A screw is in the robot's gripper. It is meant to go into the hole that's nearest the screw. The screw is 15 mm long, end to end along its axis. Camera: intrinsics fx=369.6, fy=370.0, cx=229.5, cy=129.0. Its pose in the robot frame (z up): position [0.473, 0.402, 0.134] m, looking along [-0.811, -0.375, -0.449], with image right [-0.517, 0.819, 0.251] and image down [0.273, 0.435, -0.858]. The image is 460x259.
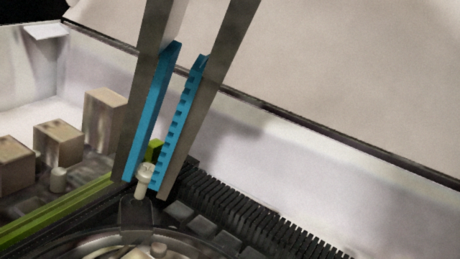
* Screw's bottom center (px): x=138, y=196
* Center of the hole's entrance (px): x=136, y=202
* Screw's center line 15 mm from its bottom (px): x=147, y=169
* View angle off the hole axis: 50 degrees
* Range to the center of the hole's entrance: 14.8 cm
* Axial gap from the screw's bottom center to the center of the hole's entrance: 1.5 mm
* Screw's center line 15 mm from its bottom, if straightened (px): x=144, y=164
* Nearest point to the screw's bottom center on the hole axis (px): x=136, y=199
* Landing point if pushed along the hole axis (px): x=138, y=199
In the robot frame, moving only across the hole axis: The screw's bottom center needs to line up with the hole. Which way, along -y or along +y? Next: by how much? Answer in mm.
+y, 0.6 mm
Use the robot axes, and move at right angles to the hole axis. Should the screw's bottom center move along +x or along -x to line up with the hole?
+x
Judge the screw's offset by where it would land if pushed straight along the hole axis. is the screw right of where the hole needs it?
yes
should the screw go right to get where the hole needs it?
no
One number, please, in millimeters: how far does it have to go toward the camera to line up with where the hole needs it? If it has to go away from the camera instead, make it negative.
+1.8 mm
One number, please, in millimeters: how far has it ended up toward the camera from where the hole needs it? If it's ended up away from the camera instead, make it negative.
-1.8 mm
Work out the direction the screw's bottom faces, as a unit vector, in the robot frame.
[-0.06, -0.17, -0.98]
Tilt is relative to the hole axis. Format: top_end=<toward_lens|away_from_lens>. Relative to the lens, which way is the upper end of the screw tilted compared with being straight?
top_end=toward_lens
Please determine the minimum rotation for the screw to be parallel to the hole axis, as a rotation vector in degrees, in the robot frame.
[10, -3, 0]
